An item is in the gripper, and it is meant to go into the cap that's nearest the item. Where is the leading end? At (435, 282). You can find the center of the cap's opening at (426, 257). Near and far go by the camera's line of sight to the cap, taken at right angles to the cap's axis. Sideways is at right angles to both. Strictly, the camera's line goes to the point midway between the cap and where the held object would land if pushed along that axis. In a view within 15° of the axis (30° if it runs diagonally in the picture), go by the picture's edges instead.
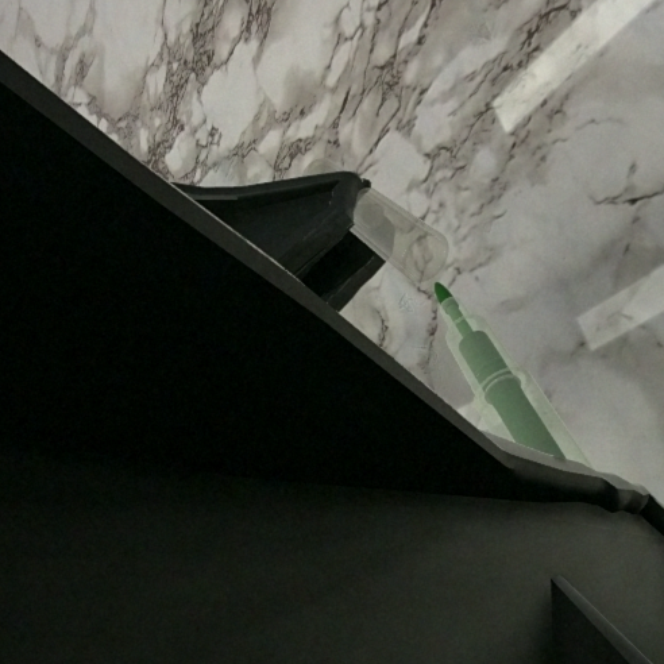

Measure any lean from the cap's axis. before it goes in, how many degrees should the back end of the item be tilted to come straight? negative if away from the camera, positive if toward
-4°
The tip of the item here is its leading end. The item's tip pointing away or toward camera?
away
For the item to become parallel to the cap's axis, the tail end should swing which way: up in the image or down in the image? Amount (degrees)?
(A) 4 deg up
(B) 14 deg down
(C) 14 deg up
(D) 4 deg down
C
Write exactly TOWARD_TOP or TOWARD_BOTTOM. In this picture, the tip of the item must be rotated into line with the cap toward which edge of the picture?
TOWARD_BOTTOM
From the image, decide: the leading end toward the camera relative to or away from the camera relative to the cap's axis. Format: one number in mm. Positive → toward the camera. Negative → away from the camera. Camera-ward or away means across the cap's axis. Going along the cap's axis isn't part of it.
+2
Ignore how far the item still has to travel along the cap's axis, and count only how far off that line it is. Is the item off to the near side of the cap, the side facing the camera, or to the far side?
near
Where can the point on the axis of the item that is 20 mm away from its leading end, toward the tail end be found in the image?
(483, 359)
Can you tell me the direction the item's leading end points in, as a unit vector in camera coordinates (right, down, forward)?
[-0.42, -0.65, 0.63]
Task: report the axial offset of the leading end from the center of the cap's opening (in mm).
8 mm
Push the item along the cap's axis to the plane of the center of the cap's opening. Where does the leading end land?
(410, 263)
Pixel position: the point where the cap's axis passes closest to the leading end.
(451, 276)
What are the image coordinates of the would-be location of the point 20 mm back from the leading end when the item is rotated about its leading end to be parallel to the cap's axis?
(509, 339)
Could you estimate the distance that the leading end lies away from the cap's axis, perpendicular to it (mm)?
3 mm
